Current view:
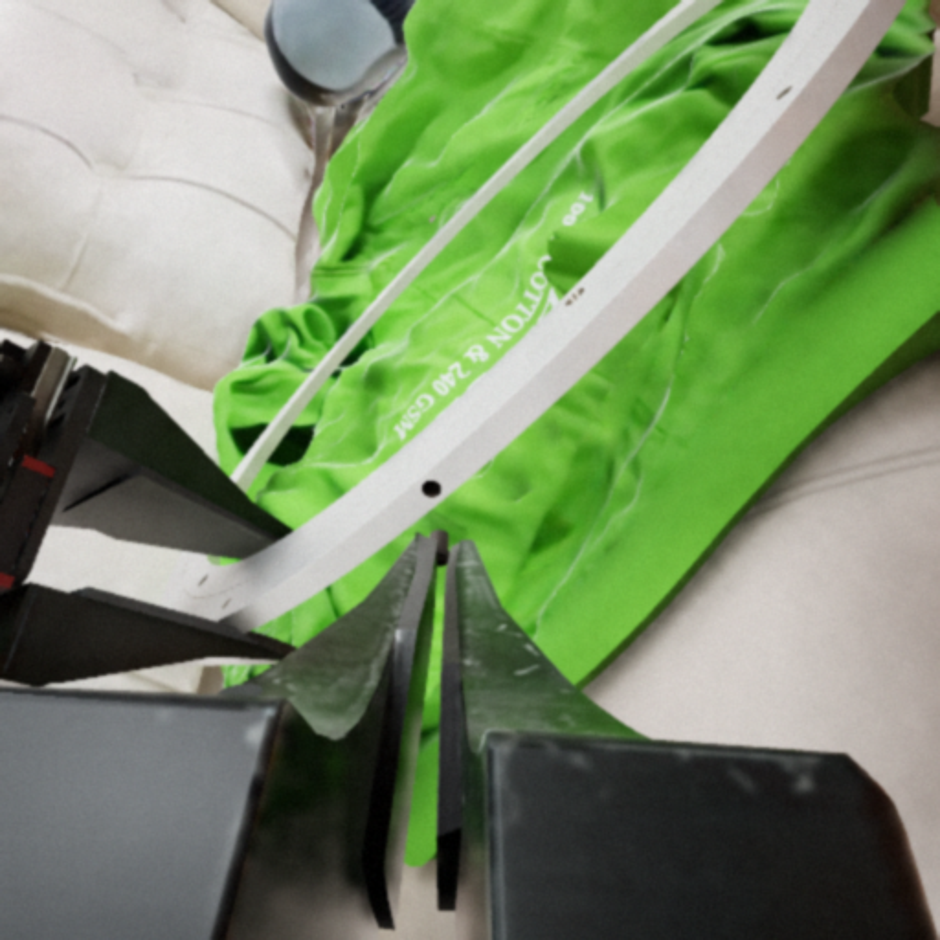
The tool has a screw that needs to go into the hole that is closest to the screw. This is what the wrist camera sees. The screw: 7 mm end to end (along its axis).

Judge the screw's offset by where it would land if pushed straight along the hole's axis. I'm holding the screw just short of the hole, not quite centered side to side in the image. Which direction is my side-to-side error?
Rightward.
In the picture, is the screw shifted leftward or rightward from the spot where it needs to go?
It's shifted rightward.
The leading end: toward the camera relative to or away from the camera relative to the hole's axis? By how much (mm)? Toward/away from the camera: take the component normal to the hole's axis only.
Away, 5.9 mm
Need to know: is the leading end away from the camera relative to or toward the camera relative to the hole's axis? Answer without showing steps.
Away
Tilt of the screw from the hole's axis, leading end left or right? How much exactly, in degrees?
Left, 4.9°
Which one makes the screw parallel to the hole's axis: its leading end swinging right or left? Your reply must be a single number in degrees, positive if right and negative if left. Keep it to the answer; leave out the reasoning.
4.9
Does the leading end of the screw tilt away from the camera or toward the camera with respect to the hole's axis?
Toward
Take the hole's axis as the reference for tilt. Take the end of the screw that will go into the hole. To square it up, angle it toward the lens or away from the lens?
Away from the lens
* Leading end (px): (439, 536)
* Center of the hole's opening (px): (431, 489)
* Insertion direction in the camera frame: [0.04, -0.49, 0.87]
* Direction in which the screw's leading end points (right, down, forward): [-0.02, -0.63, 0.77]
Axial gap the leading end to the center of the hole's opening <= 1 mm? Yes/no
No
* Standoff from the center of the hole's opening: 9.1 mm
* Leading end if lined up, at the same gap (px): (427, 511)
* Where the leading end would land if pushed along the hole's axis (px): (442, 513)
